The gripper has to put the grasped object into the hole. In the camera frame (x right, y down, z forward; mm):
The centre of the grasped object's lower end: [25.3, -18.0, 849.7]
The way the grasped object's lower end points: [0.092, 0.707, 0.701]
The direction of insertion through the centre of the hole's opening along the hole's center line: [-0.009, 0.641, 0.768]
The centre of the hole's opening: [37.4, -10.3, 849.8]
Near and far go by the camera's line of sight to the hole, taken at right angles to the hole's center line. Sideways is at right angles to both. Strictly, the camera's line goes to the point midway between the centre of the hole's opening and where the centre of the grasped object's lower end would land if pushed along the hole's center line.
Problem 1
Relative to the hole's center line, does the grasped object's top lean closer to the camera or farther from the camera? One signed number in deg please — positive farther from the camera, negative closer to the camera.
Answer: +5.0

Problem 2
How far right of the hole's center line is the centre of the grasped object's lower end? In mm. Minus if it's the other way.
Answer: -12.5

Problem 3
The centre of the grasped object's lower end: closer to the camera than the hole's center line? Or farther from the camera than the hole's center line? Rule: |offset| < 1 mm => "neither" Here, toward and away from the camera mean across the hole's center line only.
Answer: Farther

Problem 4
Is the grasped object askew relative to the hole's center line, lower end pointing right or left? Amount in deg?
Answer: Right, 6.1°
